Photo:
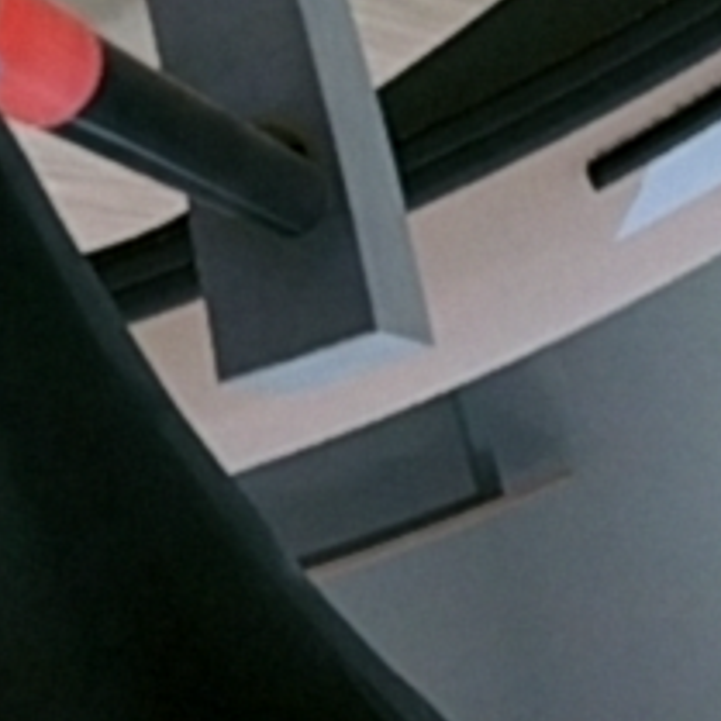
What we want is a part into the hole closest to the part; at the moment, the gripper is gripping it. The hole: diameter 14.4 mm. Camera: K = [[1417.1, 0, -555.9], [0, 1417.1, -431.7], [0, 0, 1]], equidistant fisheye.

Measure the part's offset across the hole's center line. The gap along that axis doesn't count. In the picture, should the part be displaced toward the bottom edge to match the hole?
No

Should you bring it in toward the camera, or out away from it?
Out away from it

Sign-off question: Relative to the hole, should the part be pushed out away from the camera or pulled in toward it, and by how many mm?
Out away from the camera, 9.0 mm

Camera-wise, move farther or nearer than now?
Farther
